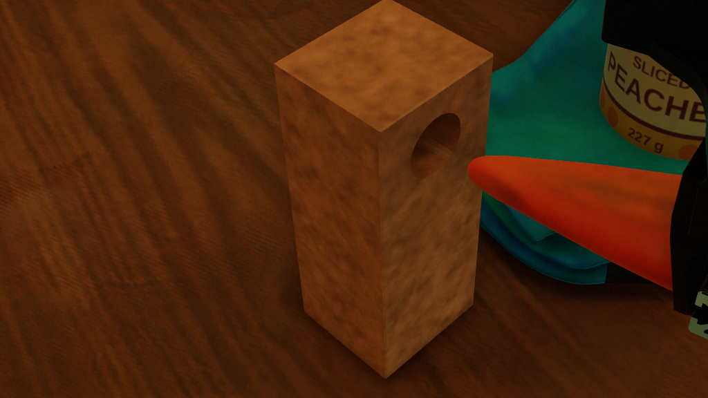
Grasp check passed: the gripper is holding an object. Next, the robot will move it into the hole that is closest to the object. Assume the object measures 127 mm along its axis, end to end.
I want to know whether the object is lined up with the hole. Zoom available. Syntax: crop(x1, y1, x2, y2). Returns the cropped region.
crop(318, 0, 708, 390)
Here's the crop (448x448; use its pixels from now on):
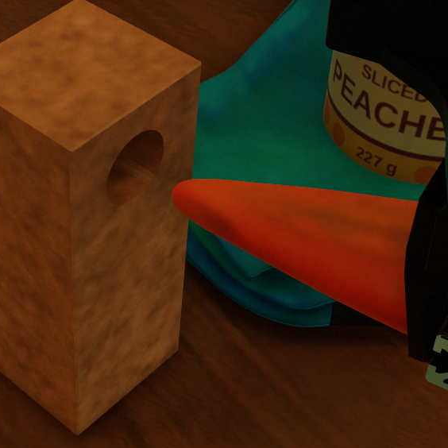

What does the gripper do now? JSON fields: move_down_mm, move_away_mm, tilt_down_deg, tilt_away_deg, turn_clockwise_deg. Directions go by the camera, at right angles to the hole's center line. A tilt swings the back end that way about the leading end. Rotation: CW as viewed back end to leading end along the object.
{"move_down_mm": 0.1, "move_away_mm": -2.5, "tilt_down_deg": 13, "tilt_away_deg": 0, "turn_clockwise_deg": 0}
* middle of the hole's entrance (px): (135, 168)
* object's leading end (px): (173, 191)
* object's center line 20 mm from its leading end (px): (255, 218)
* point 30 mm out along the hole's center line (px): (242, 235)
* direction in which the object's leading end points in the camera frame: [-0.79, -0.29, 0.54]
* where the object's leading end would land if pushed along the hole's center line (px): (140, 170)
